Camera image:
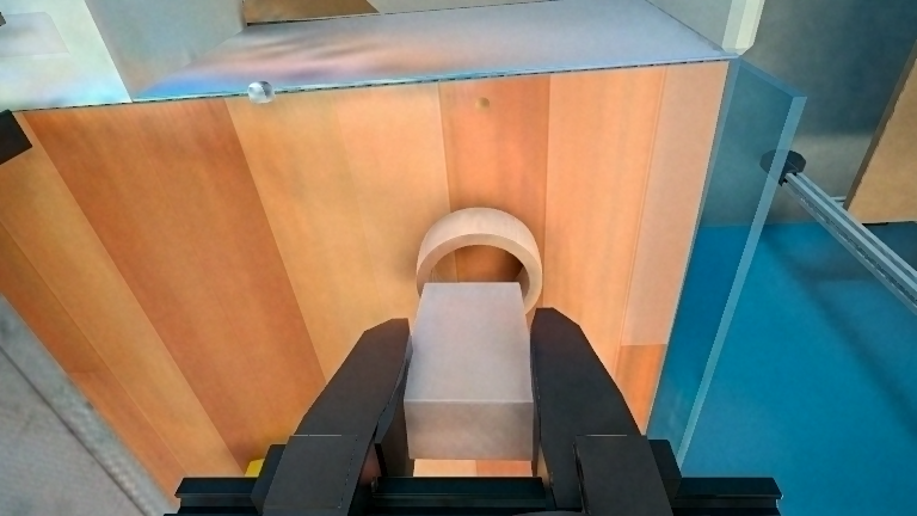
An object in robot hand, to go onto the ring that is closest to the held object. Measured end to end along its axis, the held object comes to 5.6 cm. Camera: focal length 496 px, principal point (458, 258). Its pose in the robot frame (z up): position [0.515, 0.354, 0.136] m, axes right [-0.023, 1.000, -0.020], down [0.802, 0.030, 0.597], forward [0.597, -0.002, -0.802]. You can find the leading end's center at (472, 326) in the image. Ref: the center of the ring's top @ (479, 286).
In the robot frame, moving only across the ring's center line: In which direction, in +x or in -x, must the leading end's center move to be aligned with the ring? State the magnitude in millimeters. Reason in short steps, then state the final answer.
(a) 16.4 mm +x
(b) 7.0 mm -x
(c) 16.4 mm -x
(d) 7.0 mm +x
Move right ≈ 2.2 mm, along [-0.05, 1.00, 0.00]
Move away from the camera ≈ -6.9 mm, along [1.00, 0.05, 0.00]
x: 2.2 × -0.05 + -6.9 × 1.0 = -7.0 mm
So: b

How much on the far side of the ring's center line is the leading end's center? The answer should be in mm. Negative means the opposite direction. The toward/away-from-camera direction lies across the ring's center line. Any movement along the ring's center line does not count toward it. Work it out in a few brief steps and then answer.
Leading end at (472, 326), ring at (479, 286)
Gap along the axis ≈ 10.8 mm
Pushed straight on, it lands at (472, 302)
Its miss has a component of 16.4 px away from the camera
Scale that way ≈ 2.38 px/mm
Offset = 16.4 / 2.38 = 6.9 mm
So: +6.9

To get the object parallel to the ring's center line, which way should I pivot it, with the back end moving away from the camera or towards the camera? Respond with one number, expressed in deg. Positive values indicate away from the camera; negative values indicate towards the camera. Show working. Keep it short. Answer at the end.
Leading end at (472, 326)
50 mm back along its center line: (469, 441)
If it were straight, that would be at (472, 483)
The difference has a component of 34.2 px towards the camera
At about 2.54 px/mm, that's 34.2 / 2.54 = 13.5 mm
Its back end leans asin(13.5 / 50) = 16° that way, so its leading end points away from the camera
So: +16

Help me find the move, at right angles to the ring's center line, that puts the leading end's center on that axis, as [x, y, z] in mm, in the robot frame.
[-7.0, 1.9, 0.0]

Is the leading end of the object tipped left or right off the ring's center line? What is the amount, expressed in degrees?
Right, 1°

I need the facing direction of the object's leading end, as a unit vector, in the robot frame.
[0.27, 0.03, -0.96]

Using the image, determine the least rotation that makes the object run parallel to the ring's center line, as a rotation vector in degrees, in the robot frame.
[-2, 16, 0]

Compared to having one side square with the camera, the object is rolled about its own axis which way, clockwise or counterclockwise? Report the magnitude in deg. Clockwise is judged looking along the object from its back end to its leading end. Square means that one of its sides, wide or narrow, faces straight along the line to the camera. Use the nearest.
Counterclockwise, 2°

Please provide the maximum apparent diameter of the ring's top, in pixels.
127 px

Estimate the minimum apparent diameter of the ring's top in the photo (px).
97 px

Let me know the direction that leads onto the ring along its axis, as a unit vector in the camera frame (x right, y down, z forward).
[0.02, -0.60, 0.80]

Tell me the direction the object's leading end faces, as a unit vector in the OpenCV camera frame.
[0.04, -0.36, 0.93]

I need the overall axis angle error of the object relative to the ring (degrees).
16°
